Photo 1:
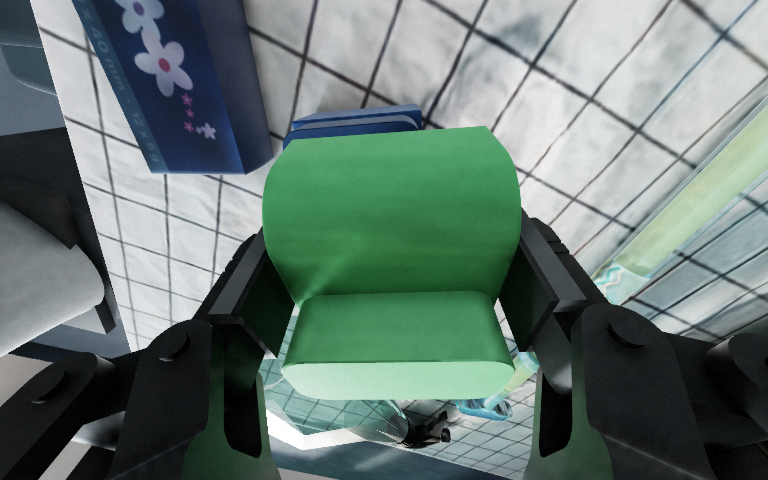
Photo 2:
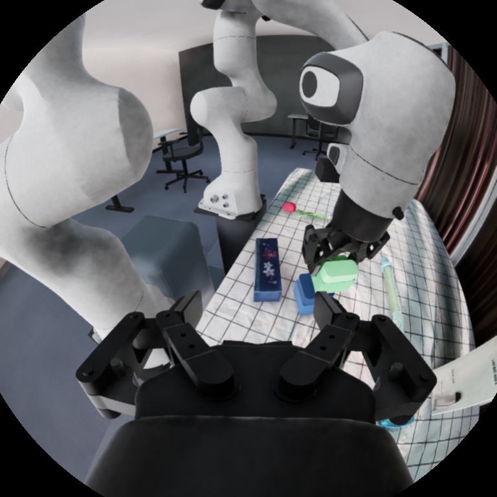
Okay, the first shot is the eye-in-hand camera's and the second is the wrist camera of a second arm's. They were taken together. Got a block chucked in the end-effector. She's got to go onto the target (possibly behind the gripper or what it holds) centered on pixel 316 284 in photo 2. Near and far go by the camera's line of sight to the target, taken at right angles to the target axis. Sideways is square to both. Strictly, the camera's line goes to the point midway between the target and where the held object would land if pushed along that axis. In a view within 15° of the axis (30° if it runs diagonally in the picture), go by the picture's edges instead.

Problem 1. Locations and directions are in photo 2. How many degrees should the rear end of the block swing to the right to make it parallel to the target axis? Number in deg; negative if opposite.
-7
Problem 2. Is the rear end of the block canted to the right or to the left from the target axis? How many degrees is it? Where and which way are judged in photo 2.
7° right
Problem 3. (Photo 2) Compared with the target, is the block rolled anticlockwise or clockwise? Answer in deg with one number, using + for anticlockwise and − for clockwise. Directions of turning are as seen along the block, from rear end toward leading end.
-1
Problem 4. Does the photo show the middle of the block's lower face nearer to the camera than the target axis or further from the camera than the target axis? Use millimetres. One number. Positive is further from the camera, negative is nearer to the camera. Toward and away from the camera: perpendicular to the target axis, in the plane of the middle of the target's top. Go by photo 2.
8.7
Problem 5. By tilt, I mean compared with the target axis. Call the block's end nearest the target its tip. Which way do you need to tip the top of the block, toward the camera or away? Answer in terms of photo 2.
away
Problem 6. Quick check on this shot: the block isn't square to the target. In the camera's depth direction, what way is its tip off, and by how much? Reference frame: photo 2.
Away from the camera, 7°
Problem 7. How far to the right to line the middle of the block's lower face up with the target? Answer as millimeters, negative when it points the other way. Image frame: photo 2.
-14.1
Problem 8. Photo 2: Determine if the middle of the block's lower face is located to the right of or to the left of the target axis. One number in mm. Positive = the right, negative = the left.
14.1
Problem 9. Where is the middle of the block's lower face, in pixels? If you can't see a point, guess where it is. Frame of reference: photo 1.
(391, 212)
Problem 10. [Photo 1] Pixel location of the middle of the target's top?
(357, 194)
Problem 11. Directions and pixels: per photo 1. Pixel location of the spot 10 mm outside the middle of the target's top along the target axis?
(354, 203)
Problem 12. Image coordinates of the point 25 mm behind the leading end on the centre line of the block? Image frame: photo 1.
(392, 258)
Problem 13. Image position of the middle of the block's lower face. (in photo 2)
(327, 277)
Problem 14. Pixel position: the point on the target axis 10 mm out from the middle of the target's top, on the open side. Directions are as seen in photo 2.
(318, 281)
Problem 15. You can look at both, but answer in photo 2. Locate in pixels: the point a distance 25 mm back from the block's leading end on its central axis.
(332, 270)
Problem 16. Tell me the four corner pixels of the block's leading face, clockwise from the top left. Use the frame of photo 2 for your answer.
(308, 264), (337, 262), (346, 290), (315, 294)
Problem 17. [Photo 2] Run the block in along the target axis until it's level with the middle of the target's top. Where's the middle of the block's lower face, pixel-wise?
(324, 283)
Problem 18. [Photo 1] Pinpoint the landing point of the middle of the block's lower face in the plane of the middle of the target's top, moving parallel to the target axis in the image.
(393, 194)
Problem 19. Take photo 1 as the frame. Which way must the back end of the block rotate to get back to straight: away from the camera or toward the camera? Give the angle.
Toward the camera, 9°
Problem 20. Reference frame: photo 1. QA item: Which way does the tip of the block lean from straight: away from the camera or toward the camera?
The tip leans 9° toward the camera.
